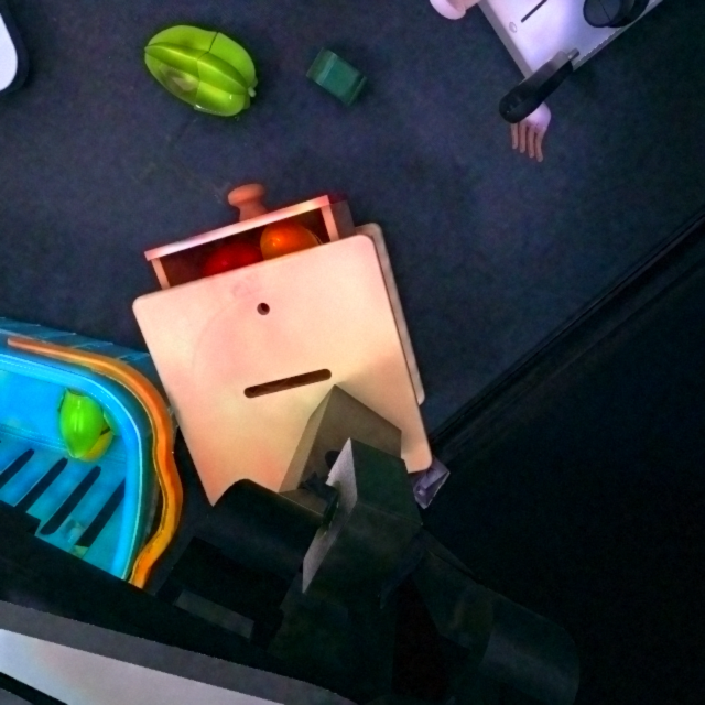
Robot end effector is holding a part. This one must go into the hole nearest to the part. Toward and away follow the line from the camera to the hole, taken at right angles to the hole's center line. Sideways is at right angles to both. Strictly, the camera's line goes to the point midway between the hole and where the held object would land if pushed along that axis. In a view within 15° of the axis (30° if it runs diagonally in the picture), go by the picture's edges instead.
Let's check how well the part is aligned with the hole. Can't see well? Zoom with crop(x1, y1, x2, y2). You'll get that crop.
crop(220, 435, 490, 705)
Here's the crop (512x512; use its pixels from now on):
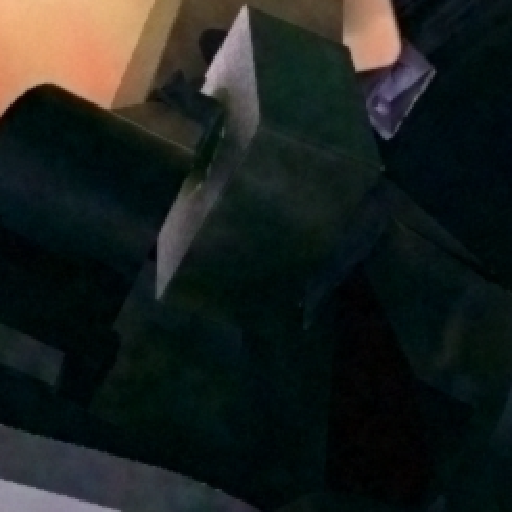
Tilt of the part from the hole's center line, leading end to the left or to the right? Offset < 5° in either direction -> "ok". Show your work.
Leading end at (212, 243)
30 mm back along its center line: (289, 111)
If it were straight, that would be at (312, 128)
The difference has a component of 27.7 px to the left
At about 6.09 px/mm, that's 27.7 / 6.09 = 4.5 mm
Its back end leans asin(4.5 / 30) = 9° that way, so its leading end points to the right
=> right
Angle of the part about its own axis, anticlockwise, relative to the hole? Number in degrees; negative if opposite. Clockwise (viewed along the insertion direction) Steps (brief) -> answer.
Across its leading end, its midline runs from (157, 224) to (265, 262)
Matched to the hole, that would run from (158, 217) to (265, 269)
So it's rolled about 9° anticlockwise
=> 9
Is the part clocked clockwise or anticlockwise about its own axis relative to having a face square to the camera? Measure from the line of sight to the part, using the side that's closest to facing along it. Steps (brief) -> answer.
Across its leading end, its midline runs from (157, 224) to (265, 262)
Square to the camera, that would run from (162, 210) to (263, 277)
So it's rolled about 22° anticlockwise
=> anticlockwise
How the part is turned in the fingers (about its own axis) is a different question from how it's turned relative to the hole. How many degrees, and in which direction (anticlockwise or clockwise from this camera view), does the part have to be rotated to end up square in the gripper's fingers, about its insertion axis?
10°, clockwise
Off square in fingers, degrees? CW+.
-10°
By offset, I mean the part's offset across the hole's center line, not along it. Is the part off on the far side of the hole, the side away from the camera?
No
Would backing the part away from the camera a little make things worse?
No
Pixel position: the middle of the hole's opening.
(196, 254)
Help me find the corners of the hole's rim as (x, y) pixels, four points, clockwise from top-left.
(162, 155), (259, 219), (237, 374), (118, 298)
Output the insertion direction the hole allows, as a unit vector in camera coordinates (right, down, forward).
[-0.57, 0.76, 0.30]
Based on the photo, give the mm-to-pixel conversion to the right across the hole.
5.7
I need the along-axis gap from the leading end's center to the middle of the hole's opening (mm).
5.5
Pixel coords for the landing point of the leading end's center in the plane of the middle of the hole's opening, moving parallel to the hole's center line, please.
(195, 263)
